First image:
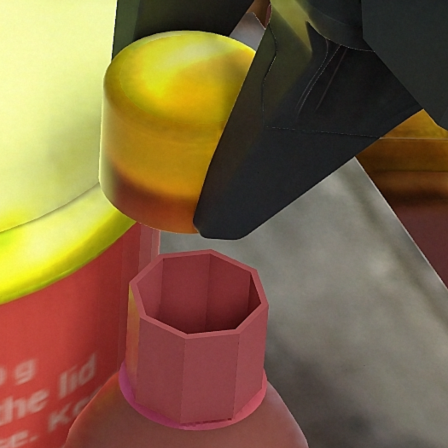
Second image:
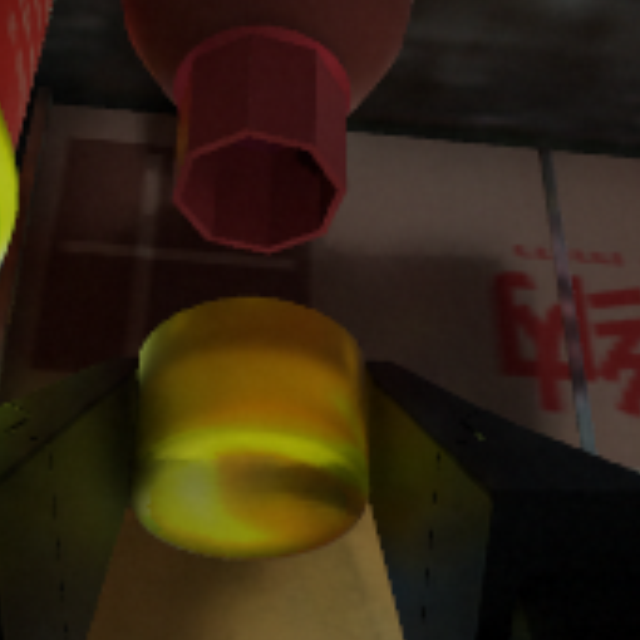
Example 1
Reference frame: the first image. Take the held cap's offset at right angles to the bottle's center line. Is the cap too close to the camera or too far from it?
Too close
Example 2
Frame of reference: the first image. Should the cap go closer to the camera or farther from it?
Farther
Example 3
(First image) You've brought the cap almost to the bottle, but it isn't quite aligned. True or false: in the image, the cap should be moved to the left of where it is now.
False
